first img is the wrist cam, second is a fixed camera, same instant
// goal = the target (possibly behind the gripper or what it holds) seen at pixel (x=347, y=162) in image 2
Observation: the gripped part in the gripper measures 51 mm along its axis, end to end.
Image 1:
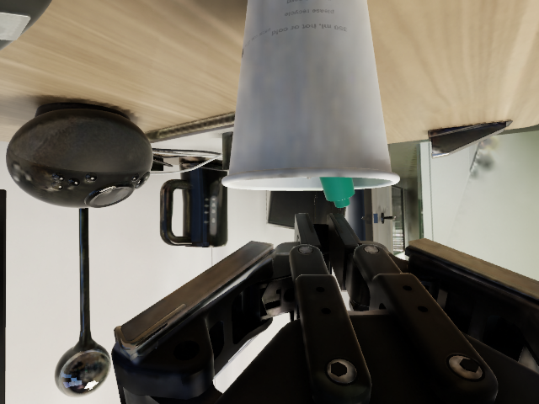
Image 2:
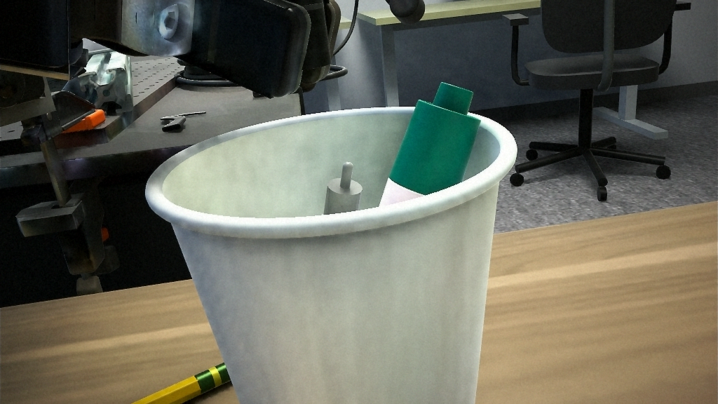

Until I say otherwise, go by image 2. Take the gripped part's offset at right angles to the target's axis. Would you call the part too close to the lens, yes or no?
No
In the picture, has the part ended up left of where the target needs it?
Yes
